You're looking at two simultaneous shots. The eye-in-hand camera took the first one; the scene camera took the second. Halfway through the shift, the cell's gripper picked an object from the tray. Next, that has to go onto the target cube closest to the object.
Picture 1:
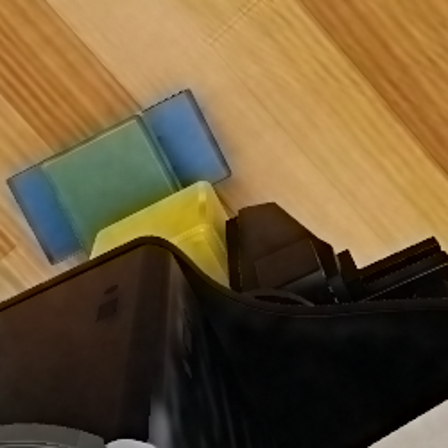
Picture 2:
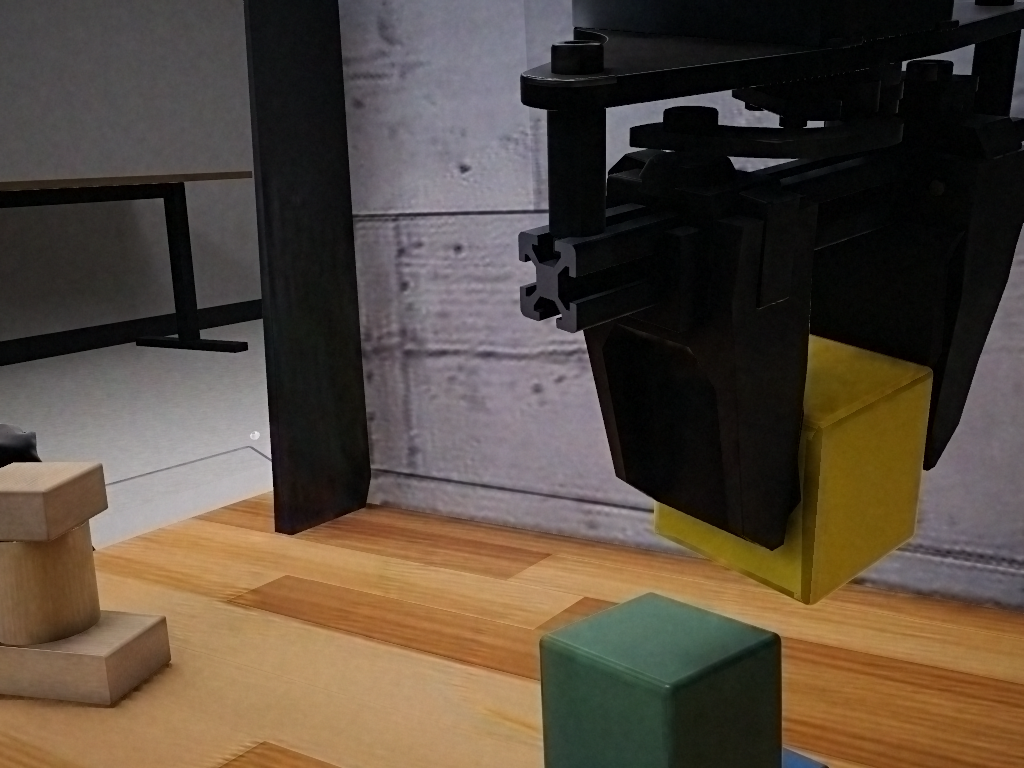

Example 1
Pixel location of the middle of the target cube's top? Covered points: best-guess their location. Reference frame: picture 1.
(115, 191)
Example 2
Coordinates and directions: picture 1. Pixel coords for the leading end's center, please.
(180, 258)
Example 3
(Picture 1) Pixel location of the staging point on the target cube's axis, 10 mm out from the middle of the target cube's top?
(113, 196)
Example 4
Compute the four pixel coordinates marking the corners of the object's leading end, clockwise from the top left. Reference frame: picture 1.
(93, 232), (207, 175), (265, 283), (155, 335)
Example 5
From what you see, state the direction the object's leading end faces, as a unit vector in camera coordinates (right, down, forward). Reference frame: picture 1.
[-0.02, -0.31, 0.95]
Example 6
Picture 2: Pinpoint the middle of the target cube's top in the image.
(658, 633)
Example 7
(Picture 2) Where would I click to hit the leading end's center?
(782, 536)
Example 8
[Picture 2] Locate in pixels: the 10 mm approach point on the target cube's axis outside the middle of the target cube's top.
(657, 577)
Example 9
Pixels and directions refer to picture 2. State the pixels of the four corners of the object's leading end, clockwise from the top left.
(647, 536), (762, 474), (920, 536), (808, 613)
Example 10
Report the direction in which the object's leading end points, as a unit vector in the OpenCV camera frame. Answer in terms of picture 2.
[0.04, 0.92, 0.39]
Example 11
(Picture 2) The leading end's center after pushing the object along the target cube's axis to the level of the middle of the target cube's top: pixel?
(783, 650)
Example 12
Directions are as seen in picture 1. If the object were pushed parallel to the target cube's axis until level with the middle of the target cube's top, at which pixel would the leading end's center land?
(179, 242)
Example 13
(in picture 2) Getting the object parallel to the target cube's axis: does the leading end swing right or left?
Right
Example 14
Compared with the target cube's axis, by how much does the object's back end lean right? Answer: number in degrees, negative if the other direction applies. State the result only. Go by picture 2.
2.8
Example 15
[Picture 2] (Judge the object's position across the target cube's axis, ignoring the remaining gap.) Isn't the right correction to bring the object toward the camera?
No
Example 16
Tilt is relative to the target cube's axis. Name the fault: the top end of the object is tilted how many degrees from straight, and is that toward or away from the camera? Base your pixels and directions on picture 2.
11.7 degrees toward the camera
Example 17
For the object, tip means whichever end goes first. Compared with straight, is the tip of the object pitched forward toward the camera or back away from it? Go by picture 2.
The tip is pitched back away from the camera.
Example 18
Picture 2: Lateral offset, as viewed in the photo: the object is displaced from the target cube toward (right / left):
Right
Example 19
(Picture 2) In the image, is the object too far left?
No
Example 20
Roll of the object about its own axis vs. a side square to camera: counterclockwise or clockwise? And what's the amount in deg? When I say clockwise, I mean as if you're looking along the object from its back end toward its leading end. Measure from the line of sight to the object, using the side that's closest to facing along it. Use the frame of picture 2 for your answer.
Clockwise, 34.1 degrees
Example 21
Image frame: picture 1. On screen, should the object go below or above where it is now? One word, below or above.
above
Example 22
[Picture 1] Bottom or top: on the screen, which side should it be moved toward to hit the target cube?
top
